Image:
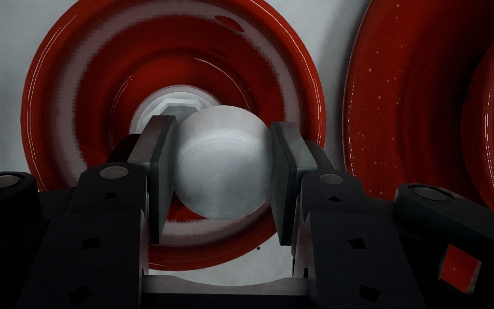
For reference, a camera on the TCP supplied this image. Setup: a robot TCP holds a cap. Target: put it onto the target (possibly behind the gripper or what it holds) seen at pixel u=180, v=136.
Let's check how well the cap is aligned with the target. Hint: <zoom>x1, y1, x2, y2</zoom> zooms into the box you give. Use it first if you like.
<zoom>90, 30, 320, 260</zoom>
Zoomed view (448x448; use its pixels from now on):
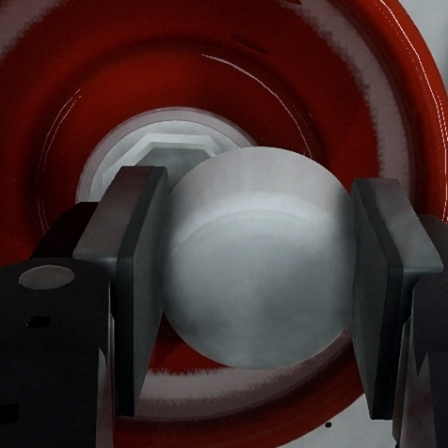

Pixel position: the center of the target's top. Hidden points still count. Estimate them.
(175, 206)

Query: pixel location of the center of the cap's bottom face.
(260, 241)

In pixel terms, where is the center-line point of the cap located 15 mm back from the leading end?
(260, 290)

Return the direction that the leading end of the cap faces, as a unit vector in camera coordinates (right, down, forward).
[-0.05, -0.47, 0.88]

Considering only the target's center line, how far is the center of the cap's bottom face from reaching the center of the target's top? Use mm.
Hard to tell when looking along the axis: about 0 to 15 mm. A side view would settle it.

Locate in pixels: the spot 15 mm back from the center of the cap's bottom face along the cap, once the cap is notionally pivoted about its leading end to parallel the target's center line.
(270, 245)

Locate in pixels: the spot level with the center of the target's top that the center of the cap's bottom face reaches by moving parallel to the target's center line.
(254, 238)

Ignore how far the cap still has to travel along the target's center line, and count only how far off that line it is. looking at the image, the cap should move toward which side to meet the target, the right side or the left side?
the left side

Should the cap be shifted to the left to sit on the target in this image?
Yes

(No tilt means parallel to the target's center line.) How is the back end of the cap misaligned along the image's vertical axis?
Tilted down

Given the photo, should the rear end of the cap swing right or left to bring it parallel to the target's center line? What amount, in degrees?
Right, 5 degrees

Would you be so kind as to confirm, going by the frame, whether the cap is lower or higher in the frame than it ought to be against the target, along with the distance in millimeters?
Lower, 5.6 mm
